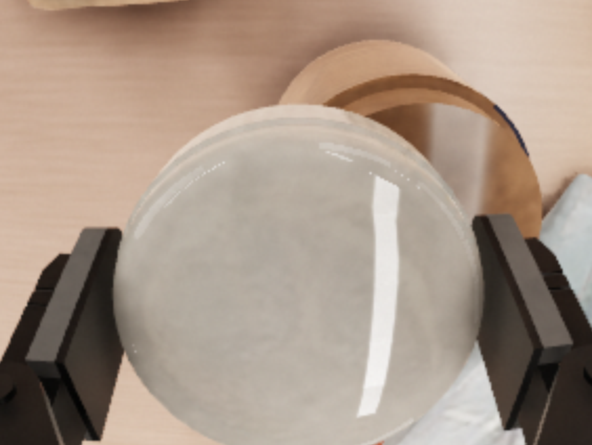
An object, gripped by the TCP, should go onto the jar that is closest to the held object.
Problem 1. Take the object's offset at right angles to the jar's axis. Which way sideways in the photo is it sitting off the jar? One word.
left
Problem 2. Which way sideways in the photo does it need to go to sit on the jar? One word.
right
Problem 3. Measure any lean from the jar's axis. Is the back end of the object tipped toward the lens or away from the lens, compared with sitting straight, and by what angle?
Toward the lens, 6°
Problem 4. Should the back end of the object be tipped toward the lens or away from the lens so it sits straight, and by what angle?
Away from the lens, 6°
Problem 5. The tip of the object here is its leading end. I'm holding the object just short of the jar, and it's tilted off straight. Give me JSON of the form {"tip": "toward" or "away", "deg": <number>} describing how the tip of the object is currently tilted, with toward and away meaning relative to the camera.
{"tip": "away", "deg": 6}
